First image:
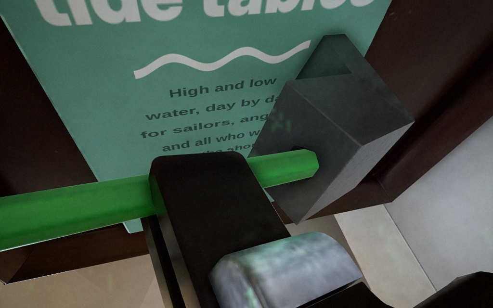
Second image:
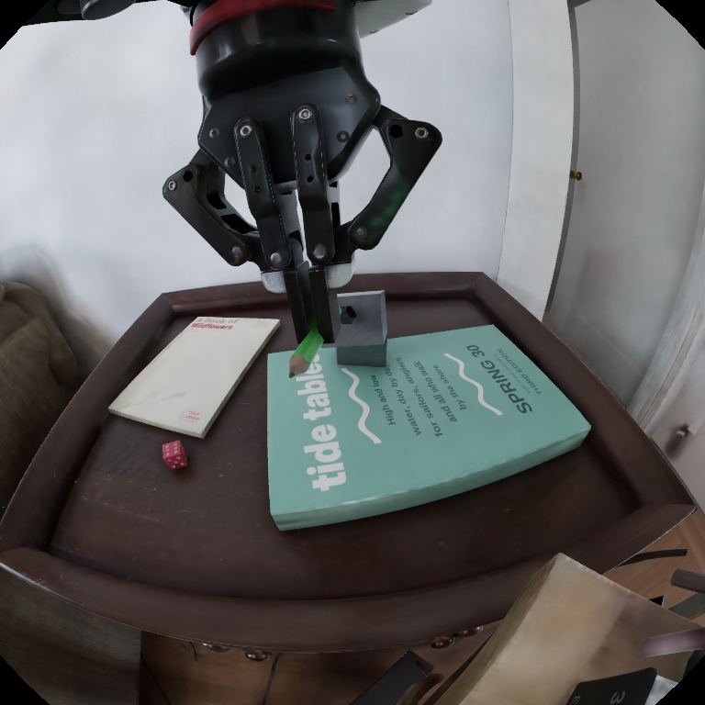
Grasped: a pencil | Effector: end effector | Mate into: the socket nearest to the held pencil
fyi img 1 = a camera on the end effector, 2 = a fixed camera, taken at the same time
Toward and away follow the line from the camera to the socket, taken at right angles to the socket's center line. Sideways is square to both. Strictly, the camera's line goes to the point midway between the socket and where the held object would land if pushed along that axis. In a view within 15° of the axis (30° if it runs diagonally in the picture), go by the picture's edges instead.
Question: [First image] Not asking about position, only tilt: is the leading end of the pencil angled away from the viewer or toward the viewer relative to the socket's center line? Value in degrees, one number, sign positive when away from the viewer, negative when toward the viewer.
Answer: -5

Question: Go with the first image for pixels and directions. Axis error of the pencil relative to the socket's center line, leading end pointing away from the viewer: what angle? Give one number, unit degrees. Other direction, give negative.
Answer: -5

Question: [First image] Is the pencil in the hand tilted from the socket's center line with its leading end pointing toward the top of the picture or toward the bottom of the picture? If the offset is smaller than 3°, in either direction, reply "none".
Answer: down

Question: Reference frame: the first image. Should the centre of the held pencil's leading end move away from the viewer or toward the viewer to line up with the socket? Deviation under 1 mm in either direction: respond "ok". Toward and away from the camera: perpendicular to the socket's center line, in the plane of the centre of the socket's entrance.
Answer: away
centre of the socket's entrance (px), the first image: (301, 162)
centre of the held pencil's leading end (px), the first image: (308, 162)
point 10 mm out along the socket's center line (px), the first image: (282, 170)
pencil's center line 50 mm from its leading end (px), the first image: (149, 194)
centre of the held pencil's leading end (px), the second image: (334, 310)
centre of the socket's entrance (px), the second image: (346, 315)
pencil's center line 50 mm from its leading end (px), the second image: (315, 339)
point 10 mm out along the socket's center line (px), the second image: (343, 317)
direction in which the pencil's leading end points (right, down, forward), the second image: [0.13, -0.39, 0.91]
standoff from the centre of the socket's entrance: 6 mm
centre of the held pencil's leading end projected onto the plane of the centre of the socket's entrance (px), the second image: (336, 309)
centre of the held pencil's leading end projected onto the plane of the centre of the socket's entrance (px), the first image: (318, 158)

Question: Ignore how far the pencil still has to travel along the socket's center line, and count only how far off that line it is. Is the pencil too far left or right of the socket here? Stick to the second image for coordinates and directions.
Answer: left
